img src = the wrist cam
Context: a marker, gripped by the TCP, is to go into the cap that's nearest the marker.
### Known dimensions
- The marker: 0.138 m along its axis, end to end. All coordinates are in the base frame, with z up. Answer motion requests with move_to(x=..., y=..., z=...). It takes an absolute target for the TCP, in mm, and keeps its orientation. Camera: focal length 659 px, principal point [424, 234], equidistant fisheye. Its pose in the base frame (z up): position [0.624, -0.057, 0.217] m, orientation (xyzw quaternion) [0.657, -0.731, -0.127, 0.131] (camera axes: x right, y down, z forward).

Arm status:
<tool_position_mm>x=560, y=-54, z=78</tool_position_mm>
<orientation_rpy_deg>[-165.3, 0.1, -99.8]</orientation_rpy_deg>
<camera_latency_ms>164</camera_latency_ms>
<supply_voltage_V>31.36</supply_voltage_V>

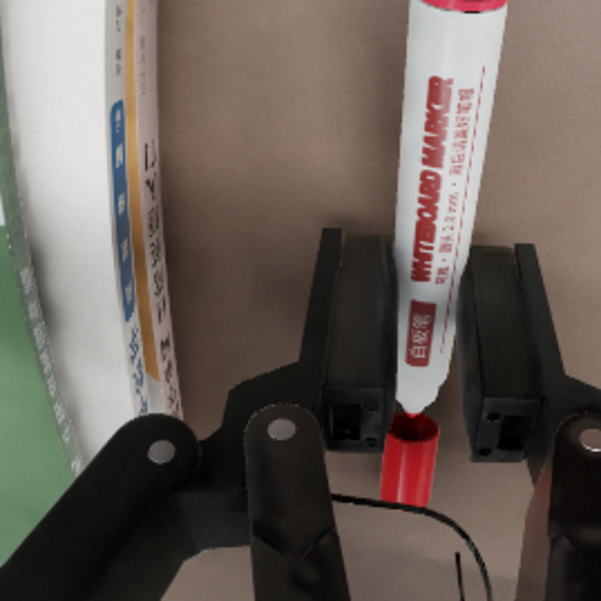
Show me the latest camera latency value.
164 ms
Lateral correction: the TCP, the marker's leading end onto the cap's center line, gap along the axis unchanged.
move_to(x=560, y=-54, z=77)
